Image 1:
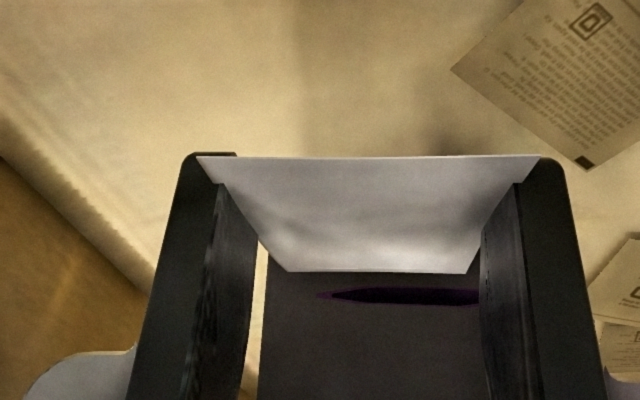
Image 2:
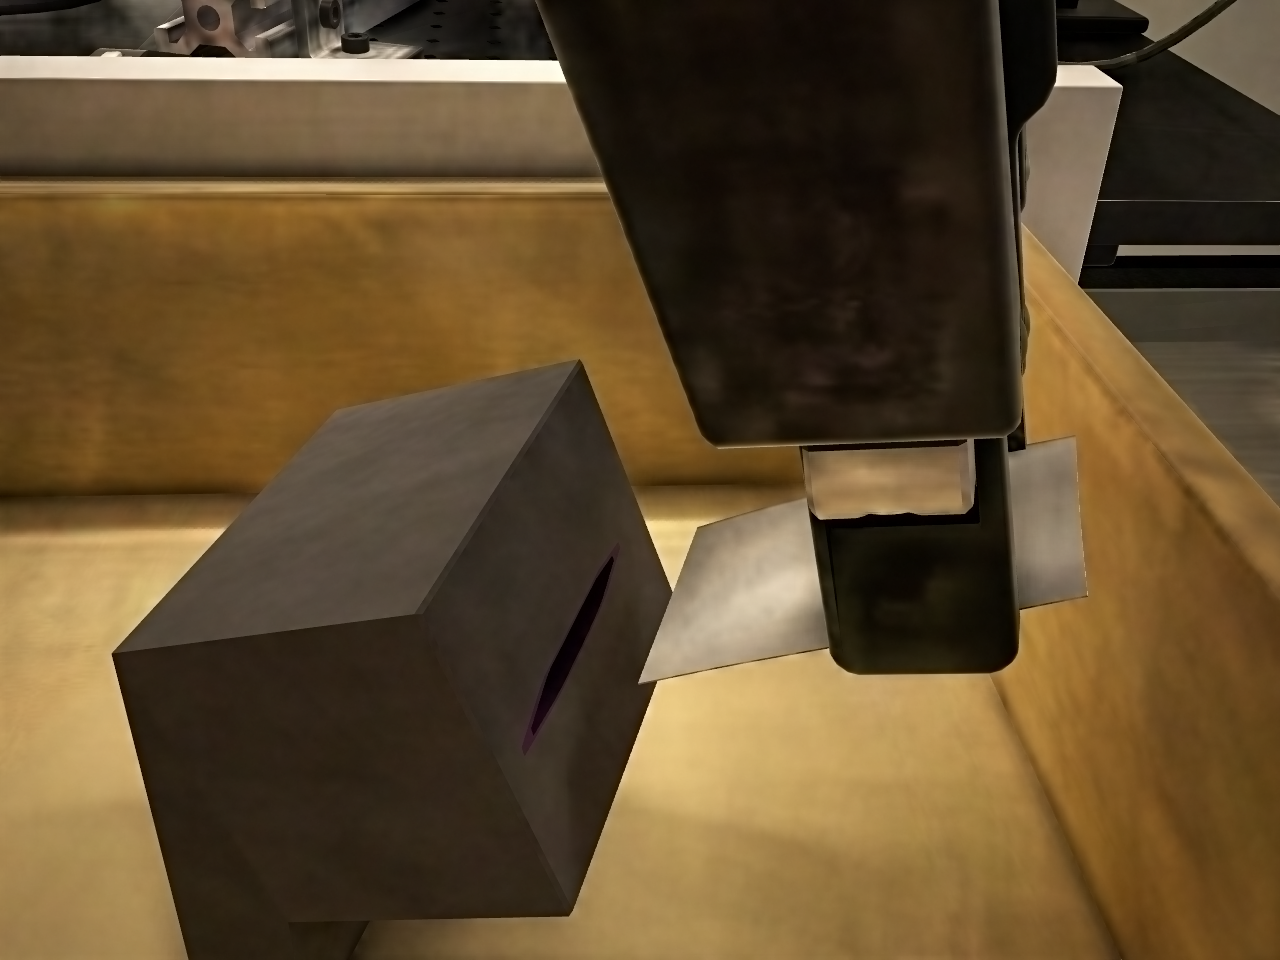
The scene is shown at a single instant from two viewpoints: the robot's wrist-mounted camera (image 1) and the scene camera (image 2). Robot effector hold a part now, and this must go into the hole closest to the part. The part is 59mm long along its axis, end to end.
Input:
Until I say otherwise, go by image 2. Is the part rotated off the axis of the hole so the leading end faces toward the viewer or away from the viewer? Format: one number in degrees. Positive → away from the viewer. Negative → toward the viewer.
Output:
+1
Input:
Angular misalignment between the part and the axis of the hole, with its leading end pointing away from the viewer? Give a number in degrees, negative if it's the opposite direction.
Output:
+1
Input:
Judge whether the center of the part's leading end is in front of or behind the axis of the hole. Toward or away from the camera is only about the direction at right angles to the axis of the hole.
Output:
behind
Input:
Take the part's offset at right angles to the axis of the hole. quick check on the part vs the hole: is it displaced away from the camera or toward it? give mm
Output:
away from the camera, 8.9 mm
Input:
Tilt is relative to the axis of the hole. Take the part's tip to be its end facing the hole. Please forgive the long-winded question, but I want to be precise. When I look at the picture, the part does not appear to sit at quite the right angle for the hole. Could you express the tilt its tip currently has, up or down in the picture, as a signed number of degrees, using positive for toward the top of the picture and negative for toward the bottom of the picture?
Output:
-6°
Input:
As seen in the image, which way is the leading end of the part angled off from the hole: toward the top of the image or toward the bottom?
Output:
bottom
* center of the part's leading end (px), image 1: (374, 272)
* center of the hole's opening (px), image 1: (415, 296)
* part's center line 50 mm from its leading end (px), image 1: (360, 186)
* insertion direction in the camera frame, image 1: [0.09, 0.43, 0.90]
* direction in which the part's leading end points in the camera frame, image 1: [0.13, 0.34, 0.93]
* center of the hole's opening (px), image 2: (576, 637)
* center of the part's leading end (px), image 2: (667, 600)
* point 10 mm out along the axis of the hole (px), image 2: (640, 630)
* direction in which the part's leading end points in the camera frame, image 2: [-0.89, 0.25, 0.39]
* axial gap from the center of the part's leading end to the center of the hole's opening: 1.08 cm
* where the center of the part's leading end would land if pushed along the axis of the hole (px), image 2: (600, 609)
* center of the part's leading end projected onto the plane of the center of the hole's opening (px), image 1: (374, 286)
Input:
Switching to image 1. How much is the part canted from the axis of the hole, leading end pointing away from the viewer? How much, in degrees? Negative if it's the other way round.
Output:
+6
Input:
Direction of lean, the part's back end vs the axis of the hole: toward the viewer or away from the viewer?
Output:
toward
